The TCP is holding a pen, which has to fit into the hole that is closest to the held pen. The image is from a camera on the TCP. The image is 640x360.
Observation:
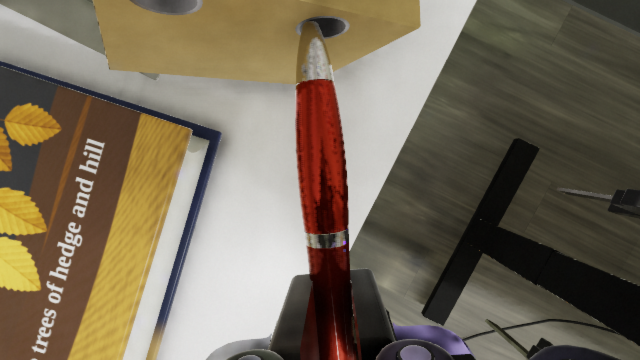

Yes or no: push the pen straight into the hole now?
No. Move the pen 3.1 mm to the right and 4.7 mm further from the camera. Then slide it straight in.
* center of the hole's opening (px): (322,28)
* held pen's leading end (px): (310,23)
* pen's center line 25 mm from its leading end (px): (318,123)
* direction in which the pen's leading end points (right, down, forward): [-0.08, -0.99, -0.08]
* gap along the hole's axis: 0.6 mm
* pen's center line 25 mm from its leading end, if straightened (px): (316,122)
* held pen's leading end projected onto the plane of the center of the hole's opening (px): (310,21)
